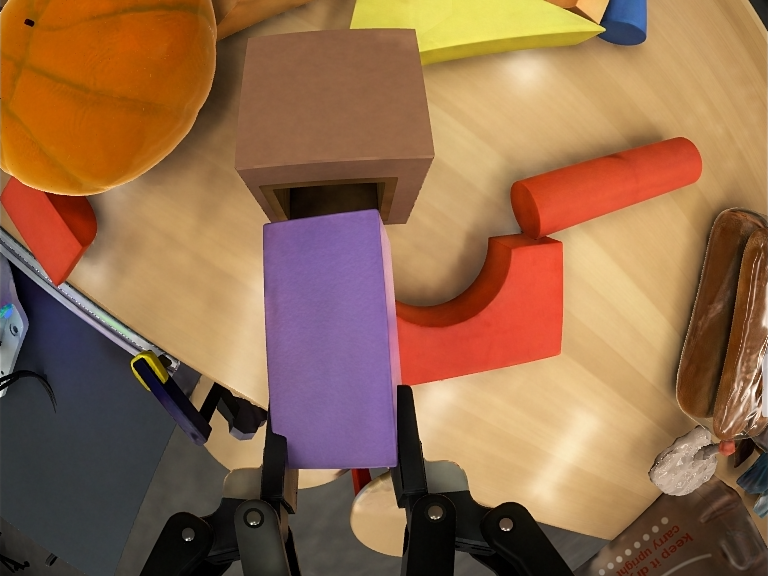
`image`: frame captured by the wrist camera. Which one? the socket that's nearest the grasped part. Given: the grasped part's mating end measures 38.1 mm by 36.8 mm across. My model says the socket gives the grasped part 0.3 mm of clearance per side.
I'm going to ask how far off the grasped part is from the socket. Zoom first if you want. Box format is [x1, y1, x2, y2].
[20, 146, 450, 576]
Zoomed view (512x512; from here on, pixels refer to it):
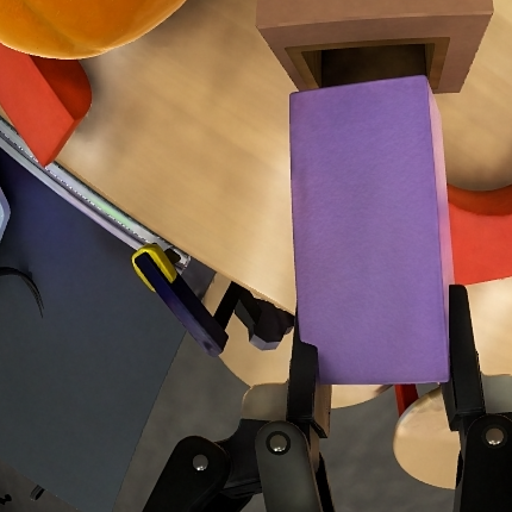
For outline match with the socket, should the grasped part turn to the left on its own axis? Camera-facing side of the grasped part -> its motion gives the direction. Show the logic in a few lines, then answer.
Across its leading end, its midline runs from (312, 110) to (434, 95)
Matched to the socket, that would run from (310, 107) to (434, 98)
So it's rolled about 10° to the left
Final answer: no
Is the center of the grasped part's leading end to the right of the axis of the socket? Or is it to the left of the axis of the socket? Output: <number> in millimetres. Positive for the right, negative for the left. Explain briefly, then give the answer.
Leading end at (372, 102), socket at (371, 70)
Gap along the axis ≈ 12.6 mm
Pushed straight in, it lands at (370, 62)
Its miss has a component of 0.8 px to the left
Scale that way ≈ 3.28 px/mm
Offset = 0.8 / 3.28 = 0.2 mm
Final answer: -0.2
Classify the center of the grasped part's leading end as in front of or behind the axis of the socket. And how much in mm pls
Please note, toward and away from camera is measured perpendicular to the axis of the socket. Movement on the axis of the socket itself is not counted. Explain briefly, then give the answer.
Leading end at (372, 102), socket at (371, 70)
Gap along the axis ≈ 12.6 mm
Pushed straight in, it lands at (370, 62)
Its miss has a component of 8.2 px toward the viewer
Scale that way ≈ 1.16 px/mm
Offset = 8.2 / 1.16 = 7.1 mm
Final answer: in front, 7.1 mm
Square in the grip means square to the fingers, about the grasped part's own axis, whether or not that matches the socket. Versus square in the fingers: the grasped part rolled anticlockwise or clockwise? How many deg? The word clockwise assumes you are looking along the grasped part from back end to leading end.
anticlockwise, 11 degrees
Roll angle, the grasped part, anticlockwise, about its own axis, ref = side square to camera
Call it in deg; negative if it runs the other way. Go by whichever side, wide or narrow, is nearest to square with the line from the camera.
12
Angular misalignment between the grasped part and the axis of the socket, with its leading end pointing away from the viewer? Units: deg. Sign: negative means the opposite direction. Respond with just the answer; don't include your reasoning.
1
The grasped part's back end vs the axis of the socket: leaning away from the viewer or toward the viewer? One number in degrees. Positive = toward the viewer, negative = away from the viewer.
1
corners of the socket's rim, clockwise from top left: (299, 51), (435, 42), (427, 86), (321, 93)
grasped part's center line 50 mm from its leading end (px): (383, 277)
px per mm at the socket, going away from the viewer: 1.1
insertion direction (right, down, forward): [-0.07, -0.99, 0.14]
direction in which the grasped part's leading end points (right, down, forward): [-0.08, -0.99, 0.15]
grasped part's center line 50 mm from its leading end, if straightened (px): (382, 277)
